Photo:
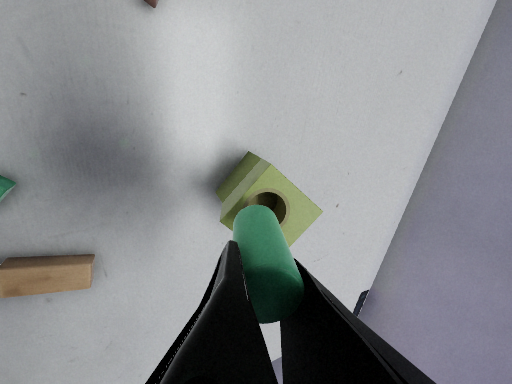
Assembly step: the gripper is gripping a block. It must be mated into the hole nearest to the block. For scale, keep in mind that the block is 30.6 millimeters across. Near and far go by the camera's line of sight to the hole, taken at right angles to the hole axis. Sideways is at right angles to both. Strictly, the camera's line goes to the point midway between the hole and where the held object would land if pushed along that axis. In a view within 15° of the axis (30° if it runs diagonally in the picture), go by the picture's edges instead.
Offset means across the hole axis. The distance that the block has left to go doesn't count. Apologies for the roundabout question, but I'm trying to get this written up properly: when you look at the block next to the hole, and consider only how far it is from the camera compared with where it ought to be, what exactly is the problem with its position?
It's too close to the camera

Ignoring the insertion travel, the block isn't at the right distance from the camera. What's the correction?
Move it farther from the camera.

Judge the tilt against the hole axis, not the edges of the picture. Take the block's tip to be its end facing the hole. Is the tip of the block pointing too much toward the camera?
Yes

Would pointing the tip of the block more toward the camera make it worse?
Yes

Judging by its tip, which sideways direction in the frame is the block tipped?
Right

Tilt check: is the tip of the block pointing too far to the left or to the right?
right

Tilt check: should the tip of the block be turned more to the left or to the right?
left

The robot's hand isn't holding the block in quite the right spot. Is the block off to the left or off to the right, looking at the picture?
It's off to the left.
